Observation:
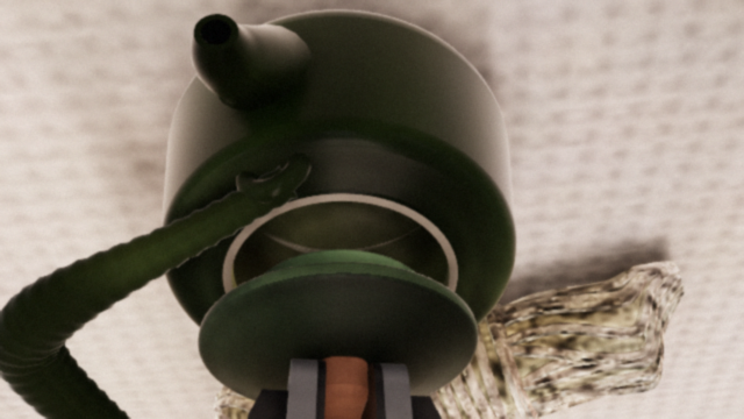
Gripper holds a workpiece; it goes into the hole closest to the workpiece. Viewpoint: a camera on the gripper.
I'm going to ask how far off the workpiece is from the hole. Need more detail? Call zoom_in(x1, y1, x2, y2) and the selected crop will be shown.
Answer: zoom_in(160, 59, 520, 419)
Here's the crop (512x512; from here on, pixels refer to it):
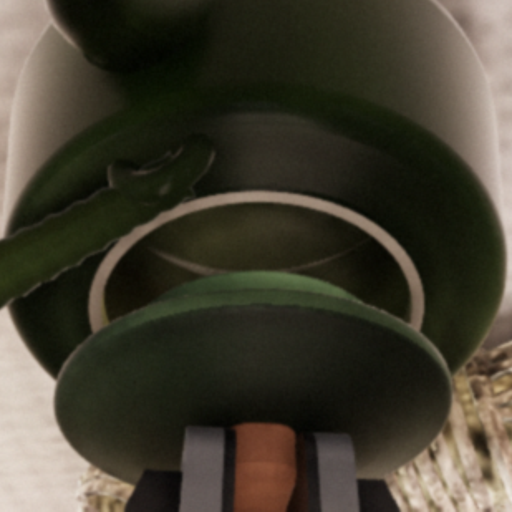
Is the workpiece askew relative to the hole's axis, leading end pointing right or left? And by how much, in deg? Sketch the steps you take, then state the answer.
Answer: Leading end at [255, 349]
20 mm back along its center line: [256, 462]
If it were straight, that would be at [255, 454]
The difference has a component of 0.8 px right
At about 6.76 px/mm, that's 0.8 / 6.76 = 0.1 mm
Its rear end leans asin(0.1 / 20) = 0° that way
Final answer: 0°
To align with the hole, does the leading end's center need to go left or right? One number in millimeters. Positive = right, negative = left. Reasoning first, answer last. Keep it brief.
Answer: Leading end at [255, 349], hole at [258, 321]
Gap along the axis ≈ 5.6 mm
Pushed straight in, it lands at [255, 323]
Its miss has a component of 2.8 px left
Scale that way ≈ 5.89 px/mm
Offset = 2.8 / 5.89 = 0.5 mm
Final answer: 0.5
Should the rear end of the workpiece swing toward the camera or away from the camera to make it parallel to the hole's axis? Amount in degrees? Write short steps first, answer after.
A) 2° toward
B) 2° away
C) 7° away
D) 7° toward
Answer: If it were straight, the workpiece would be seen about 50° from end-on
It's seen about 57° from end-on
Its rear end leans 57 - 50 = 7° away from the camera, so its leading end points toward the camera
Final answer: D
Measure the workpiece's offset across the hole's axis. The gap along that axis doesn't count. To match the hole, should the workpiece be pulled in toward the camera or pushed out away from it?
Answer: Pulled in
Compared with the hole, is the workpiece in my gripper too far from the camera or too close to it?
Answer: It's too far from the camera.
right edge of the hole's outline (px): [412, 319]
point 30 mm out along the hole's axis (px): [259, 478]
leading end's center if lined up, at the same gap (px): [258, 346]
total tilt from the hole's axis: 7°
